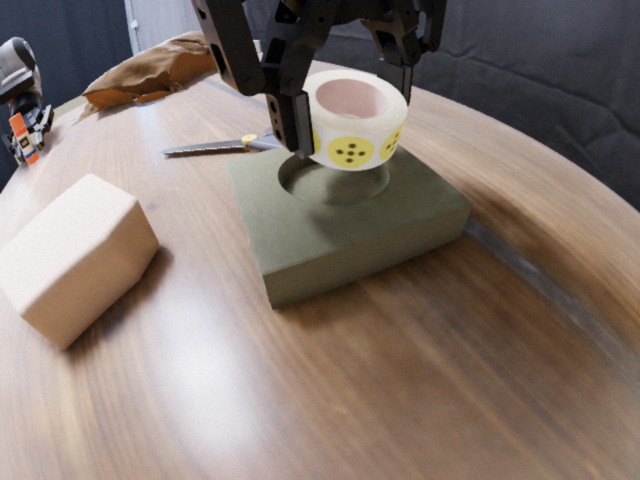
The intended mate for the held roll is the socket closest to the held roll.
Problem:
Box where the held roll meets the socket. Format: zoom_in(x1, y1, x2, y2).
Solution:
zoom_in(230, 10, 490, 270)
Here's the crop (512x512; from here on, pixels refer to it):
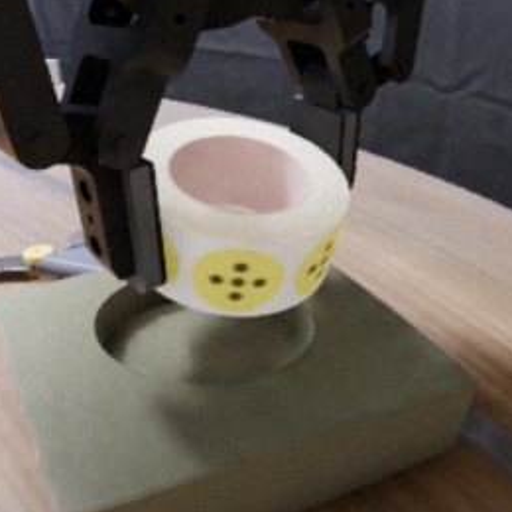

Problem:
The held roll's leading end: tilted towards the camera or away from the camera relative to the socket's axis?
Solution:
Away

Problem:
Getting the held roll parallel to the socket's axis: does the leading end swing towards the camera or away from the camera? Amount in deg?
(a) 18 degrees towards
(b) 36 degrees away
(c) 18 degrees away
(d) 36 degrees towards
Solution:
a

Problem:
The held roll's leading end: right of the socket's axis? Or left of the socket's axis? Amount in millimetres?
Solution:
Right, 7.1 mm

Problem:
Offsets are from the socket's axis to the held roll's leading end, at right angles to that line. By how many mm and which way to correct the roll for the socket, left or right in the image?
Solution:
7.1 mm left
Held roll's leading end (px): (228,241)
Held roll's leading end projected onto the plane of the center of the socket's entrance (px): (227,291)
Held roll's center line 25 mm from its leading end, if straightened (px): (230,166)
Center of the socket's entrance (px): (204,316)
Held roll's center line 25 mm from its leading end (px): (238,177)

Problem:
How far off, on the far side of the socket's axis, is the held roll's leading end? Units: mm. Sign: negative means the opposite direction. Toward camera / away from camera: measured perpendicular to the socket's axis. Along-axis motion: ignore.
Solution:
16.3
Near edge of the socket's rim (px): (200,383)
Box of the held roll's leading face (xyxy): [126, 184, 326, 317]
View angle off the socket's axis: 59 degrees
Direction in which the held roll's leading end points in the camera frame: [-0.05, 0.45, 0.89]
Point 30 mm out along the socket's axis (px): (204,225)
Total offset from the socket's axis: 17.8 mm
